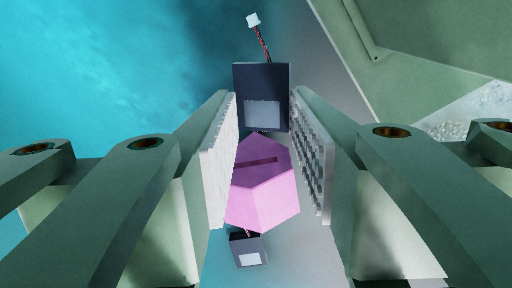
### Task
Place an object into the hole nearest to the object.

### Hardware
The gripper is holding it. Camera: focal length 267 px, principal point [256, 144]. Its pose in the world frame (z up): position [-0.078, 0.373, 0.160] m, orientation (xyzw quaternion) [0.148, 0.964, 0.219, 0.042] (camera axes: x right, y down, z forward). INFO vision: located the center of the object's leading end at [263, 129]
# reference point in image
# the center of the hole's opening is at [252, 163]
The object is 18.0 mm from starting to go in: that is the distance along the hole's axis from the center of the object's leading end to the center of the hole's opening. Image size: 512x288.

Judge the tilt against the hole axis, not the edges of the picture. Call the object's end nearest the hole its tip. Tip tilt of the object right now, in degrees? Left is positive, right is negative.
+8.5°
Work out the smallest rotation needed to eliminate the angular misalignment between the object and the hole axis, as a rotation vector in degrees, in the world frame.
[-1, 0, 8]
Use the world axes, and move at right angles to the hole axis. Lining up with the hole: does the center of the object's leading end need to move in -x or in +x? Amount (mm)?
+x, 9.0 mm
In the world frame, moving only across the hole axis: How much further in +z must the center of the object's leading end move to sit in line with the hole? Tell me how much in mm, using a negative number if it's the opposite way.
-2.1
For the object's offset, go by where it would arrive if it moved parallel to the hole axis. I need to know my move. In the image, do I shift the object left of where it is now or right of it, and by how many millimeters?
Left of it, 8.8 mm
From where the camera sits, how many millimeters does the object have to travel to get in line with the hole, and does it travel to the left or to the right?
8.8 mm, to the left
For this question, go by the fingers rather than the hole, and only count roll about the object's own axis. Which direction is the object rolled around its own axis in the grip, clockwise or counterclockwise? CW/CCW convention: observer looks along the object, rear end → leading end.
Clockwise
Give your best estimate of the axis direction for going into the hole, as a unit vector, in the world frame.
[0.11, 0.99, 0.00]
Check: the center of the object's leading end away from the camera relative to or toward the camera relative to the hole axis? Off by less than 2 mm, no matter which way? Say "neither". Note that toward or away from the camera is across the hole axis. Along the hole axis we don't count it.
Toward
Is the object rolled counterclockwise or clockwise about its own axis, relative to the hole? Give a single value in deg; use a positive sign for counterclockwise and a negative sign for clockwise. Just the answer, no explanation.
-13.8
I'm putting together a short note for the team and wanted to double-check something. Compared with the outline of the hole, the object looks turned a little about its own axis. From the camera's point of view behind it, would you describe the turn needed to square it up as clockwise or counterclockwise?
Counterclockwise
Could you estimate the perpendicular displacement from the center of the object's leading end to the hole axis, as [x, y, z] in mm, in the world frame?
[9.0, -1.0, -2.1]
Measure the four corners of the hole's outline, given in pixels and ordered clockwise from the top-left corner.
[228, 164], [277, 156], [277, 161], [227, 170]
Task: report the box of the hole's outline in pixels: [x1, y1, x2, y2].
[227, 156, 277, 170]
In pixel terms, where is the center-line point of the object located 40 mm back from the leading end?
[259, 38]
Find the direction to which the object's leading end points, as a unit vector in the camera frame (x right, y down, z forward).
[0.05, 0.90, 0.43]
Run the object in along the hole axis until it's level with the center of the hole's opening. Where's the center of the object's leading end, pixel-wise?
[270, 162]
